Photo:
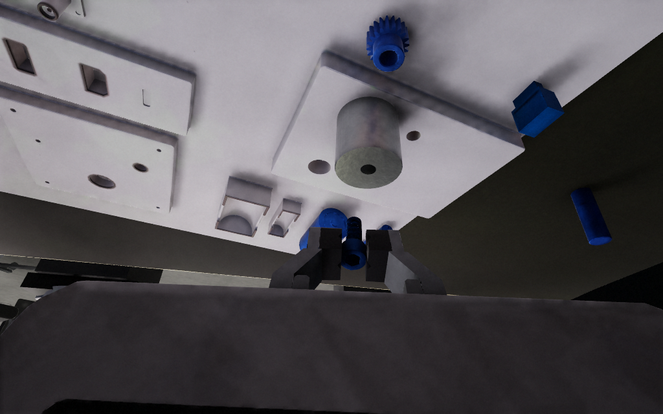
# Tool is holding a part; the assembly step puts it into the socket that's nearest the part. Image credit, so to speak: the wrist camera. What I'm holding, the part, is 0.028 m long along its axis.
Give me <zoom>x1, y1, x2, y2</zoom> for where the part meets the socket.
<zoom>250, 90, 450, 290</zoom>
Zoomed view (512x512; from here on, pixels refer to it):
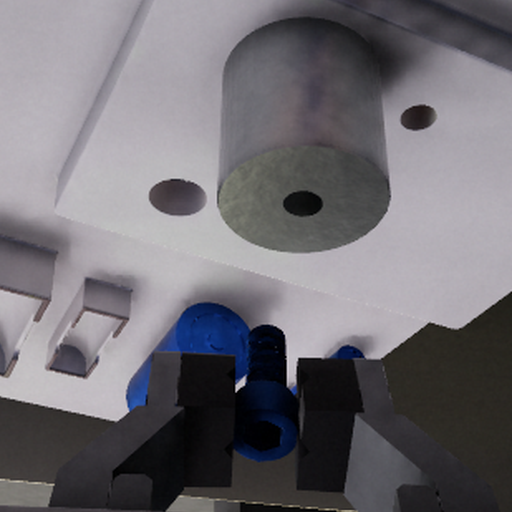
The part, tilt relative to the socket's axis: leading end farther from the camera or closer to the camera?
Farther
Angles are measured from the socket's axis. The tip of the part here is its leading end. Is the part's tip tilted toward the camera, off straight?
No.
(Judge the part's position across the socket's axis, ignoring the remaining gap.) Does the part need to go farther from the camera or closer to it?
Farther from the camera, by 2.6 mm.
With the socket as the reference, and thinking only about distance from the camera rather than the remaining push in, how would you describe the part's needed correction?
Further from the camera
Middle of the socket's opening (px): (303,204)
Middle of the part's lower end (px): (266,338)
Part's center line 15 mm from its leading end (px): (264,387)
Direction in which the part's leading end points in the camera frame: [0.07, -0.57, 0.82]
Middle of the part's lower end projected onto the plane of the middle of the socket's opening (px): (267,197)
